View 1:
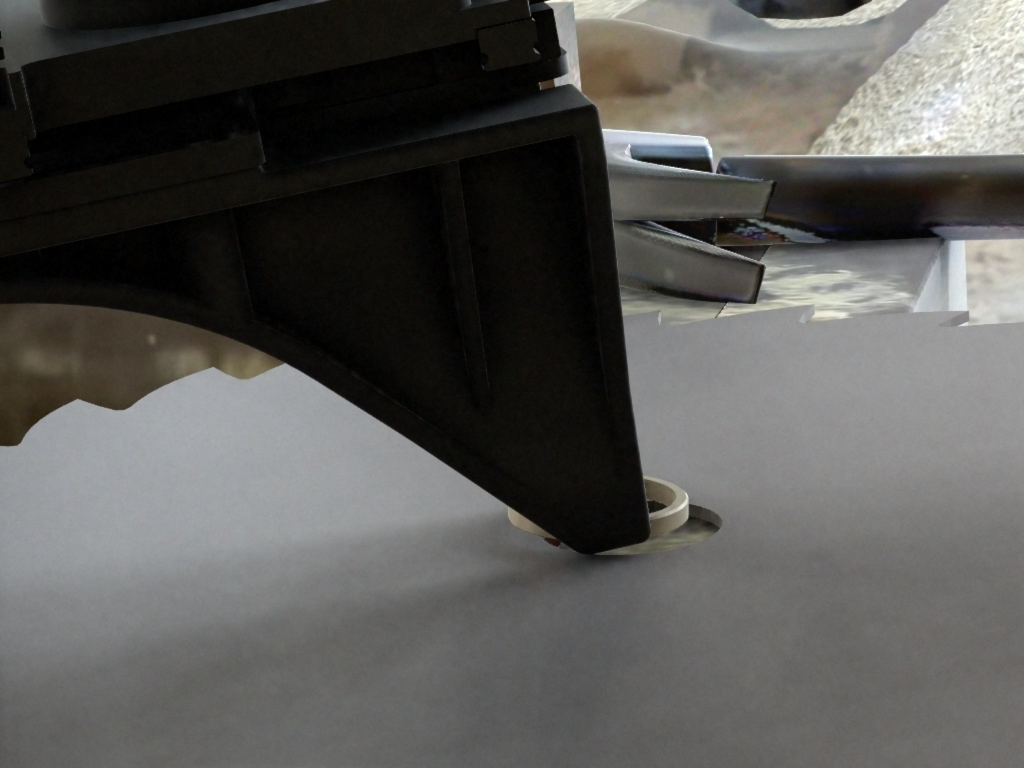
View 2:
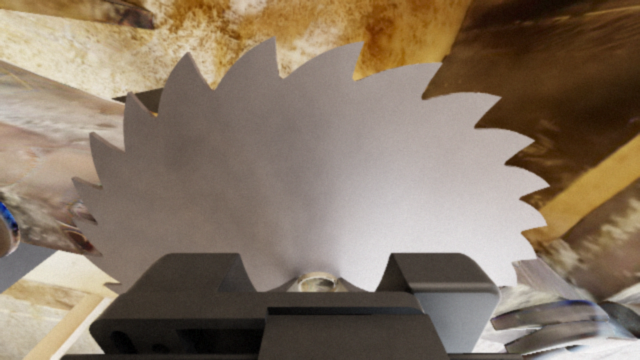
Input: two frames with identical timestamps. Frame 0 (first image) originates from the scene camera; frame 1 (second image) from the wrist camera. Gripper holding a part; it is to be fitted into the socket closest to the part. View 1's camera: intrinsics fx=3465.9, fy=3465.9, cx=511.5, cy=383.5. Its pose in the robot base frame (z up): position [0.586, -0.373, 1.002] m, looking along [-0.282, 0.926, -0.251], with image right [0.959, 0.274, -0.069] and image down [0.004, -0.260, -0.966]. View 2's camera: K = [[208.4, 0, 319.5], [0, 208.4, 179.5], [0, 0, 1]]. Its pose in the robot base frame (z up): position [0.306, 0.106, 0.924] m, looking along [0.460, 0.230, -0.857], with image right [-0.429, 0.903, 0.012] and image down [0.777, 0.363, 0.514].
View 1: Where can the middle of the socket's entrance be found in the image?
(631, 527)
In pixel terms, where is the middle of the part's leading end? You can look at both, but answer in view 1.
(598, 515)
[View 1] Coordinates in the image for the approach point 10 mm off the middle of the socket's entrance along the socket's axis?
(628, 470)
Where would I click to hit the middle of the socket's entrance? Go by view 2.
(313, 285)
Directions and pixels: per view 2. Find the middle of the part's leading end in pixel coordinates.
(318, 283)
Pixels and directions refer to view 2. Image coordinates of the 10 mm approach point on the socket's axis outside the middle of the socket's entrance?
(313, 299)
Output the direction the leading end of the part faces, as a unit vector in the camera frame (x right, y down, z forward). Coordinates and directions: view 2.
[0.00, -0.56, 0.83]
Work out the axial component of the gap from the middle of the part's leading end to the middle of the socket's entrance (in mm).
1.6
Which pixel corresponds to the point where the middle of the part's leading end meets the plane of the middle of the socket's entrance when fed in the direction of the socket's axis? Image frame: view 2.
(318, 281)
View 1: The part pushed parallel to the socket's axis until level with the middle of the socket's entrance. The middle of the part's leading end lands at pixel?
(599, 525)
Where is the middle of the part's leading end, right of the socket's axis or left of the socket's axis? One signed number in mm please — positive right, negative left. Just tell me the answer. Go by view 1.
-5.5
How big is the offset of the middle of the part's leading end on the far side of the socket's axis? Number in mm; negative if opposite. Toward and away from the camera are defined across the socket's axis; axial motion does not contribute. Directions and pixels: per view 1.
2.4
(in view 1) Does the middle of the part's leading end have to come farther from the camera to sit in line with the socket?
No
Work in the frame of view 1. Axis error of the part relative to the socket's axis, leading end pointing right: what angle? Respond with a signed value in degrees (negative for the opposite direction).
-3.2
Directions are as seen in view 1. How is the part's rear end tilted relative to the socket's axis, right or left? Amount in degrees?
3.2 deg right
